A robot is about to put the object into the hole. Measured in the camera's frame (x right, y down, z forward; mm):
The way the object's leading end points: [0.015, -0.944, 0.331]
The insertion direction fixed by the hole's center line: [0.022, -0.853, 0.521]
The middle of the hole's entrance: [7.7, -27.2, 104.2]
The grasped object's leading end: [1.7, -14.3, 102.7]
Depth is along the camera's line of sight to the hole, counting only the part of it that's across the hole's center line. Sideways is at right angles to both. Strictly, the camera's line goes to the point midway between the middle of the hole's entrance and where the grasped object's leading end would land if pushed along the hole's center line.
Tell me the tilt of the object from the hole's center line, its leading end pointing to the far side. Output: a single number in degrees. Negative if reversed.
-12
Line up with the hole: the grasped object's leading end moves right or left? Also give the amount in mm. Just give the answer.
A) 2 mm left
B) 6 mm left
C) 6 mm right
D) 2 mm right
C
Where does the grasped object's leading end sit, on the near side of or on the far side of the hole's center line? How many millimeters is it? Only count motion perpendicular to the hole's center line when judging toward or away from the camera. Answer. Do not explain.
Far side, 5 mm
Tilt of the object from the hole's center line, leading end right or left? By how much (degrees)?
0 deg
